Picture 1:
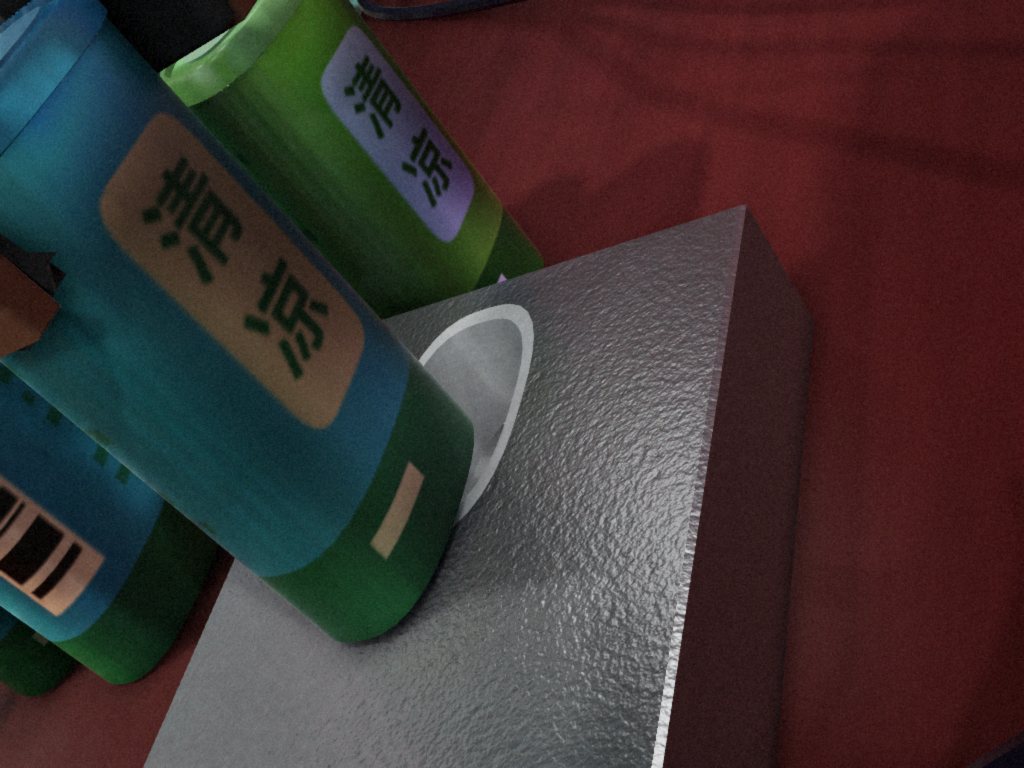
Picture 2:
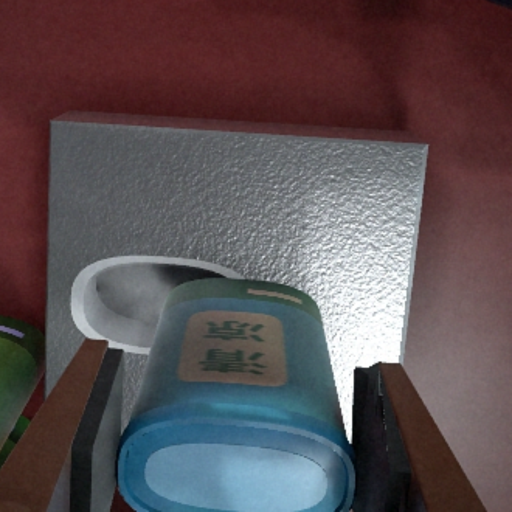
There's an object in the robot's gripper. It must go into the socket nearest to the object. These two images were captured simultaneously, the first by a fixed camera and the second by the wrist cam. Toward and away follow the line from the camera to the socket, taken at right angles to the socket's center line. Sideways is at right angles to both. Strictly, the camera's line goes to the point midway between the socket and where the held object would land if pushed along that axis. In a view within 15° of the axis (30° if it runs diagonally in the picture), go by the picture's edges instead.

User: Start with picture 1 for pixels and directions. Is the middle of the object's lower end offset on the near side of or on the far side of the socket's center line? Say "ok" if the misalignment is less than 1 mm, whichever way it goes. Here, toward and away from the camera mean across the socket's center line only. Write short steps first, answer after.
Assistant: Picture 1: leading end at x=399, y=518, socket at x=449, y=418
Picture 2: leading end at x=241, y=319, socket at x=163, y=306
Let g be the gap along the axis, d the offset away from picture 1's camera, and s the offset to the right in picture 1
s ≈ -14.9 mm
In picture 1 it looks -5.8 mm out along the axis: 0.84 g + 0.55 d + 0.03 s = -5.8
In picture 2 it looks -2.5 mm out along the axis: 0.32 g + 0.82 d - 0.48 s = -2.5
Solving: g = 1.8 mm, d = -12.5 mm
Answer: Near side
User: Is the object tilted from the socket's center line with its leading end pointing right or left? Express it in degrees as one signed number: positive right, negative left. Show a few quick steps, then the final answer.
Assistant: Leading end at x=399, y=518
50 mm back along its center line: x=142, y=269
If it were straight, that would be at x=148, y=267
The difference has a component of 6.4 px left
At about 8.74 px/mm, that's 6.4 / 8.74 = 0.7 mm
Its rear end leans asin(0.7 / 50) = 1° that way, so its leading end points right
Answer: +1
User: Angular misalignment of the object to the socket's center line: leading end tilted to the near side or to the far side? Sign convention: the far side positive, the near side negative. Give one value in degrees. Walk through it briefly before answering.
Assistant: If it were straight, the object would be seen about 55° from end-on
It's seen about 56° from end-on
Its rear end leans 56 - 55 = 1° to the far side, so its leading end points to the near side
Answer: -1
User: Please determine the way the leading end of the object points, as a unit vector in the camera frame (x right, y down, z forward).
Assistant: [0.55, 0.64, 0.54]
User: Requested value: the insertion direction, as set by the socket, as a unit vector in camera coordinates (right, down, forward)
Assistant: [0.53, 0.64, 0.56]
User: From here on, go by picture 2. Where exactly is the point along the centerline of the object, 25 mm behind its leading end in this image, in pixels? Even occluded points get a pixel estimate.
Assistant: x=239, y=358
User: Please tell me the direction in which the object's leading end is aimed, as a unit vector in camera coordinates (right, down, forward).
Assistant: [0.07, -0.25, 0.97]
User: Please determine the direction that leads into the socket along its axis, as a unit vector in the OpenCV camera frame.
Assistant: [0.07, -0.23, 0.97]
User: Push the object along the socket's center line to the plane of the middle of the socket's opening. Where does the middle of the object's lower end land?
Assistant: x=241, y=317
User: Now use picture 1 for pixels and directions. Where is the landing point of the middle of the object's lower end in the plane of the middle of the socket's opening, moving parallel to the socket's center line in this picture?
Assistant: x=407, y=525
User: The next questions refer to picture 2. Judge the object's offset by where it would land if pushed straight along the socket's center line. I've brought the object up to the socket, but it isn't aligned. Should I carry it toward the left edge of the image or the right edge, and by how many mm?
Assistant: The left edge, 19.5 mm
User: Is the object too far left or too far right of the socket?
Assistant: right
